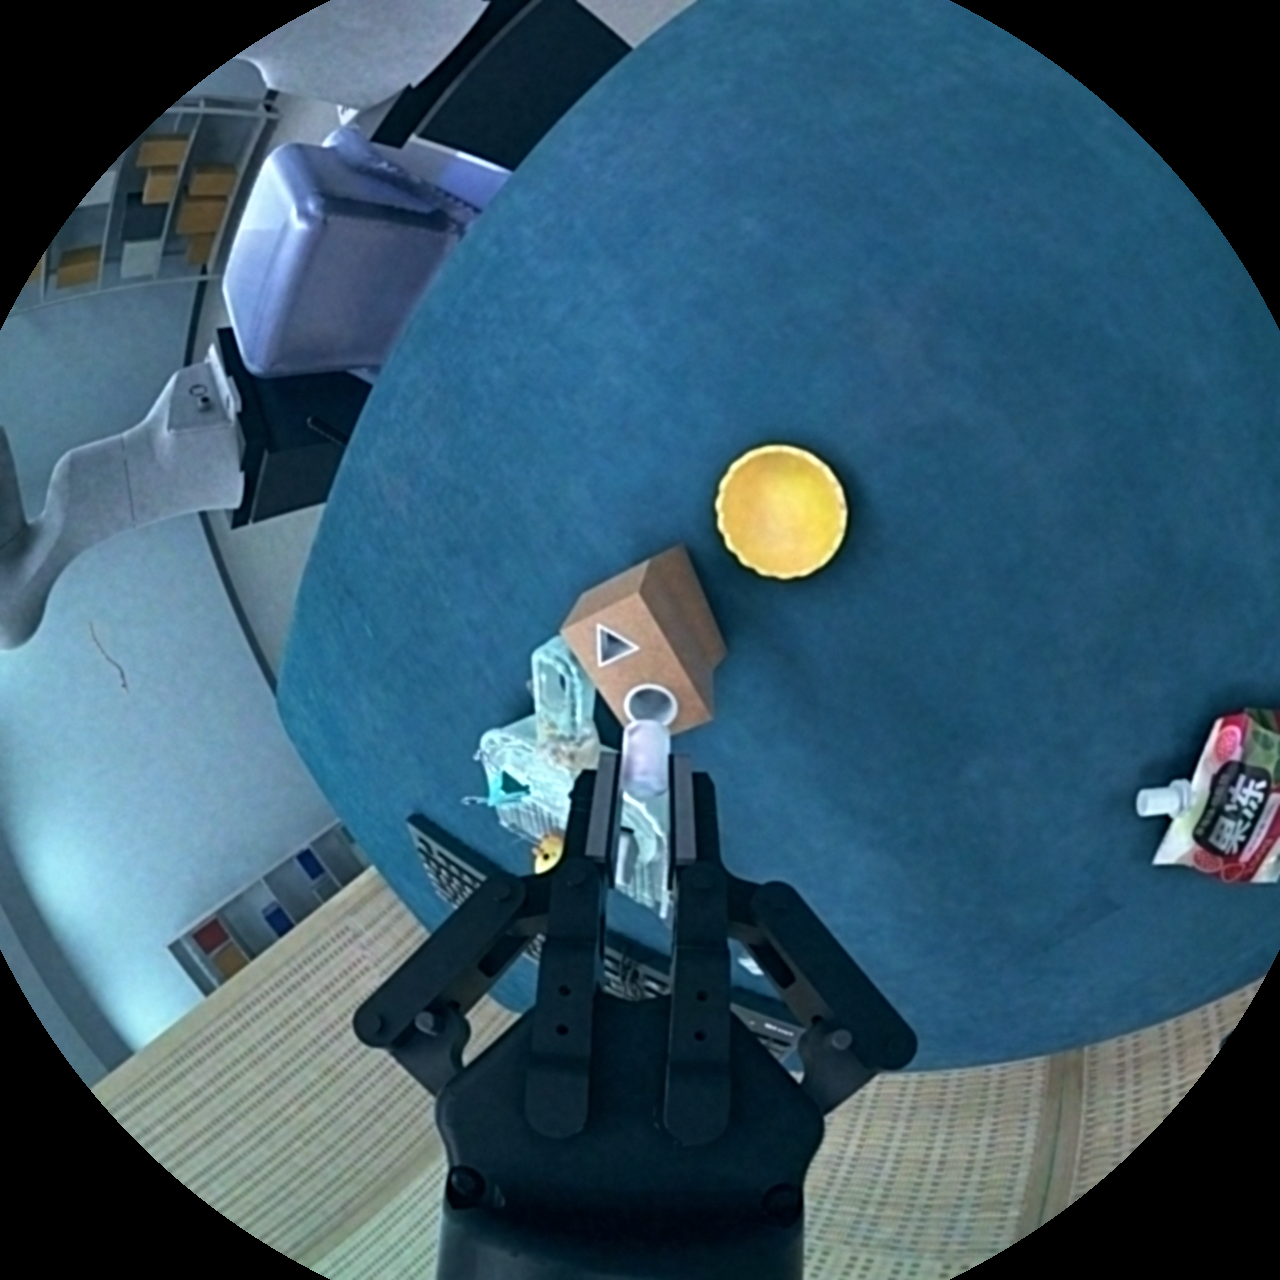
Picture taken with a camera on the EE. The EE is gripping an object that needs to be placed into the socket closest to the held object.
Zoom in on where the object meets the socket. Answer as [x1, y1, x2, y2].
[540, 650, 710, 820]
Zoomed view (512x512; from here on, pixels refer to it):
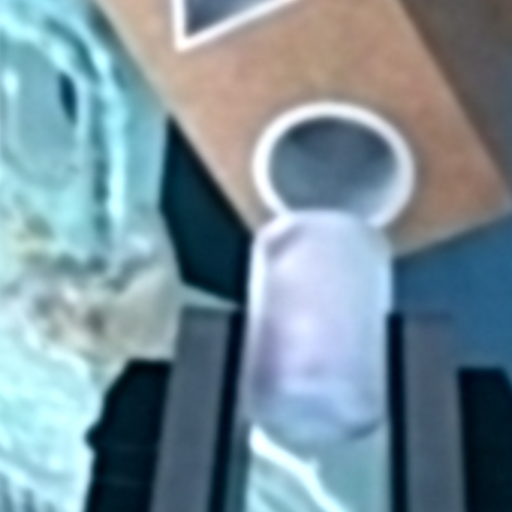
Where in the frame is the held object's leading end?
(322, 241)
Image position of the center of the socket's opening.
(333, 172)
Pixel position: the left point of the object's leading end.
(254, 235)
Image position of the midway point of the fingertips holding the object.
(315, 415)
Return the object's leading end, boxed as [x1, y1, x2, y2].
[254, 205, 390, 274]
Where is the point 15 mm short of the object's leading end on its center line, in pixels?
(317, 365)
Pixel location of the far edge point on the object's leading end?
(313, 273)
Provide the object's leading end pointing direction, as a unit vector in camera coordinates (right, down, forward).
[0.04, -0.75, 0.66]
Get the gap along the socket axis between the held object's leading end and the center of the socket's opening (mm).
13.5
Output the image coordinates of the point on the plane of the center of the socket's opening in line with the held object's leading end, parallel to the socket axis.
(334, 171)
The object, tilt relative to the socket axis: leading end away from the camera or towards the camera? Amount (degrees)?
21.9° towards
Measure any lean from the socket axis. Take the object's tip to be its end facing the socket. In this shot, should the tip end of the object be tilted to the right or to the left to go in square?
It should be tilted to the right.
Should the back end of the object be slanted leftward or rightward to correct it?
It should be slanted leftward.
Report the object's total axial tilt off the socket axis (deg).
22.8
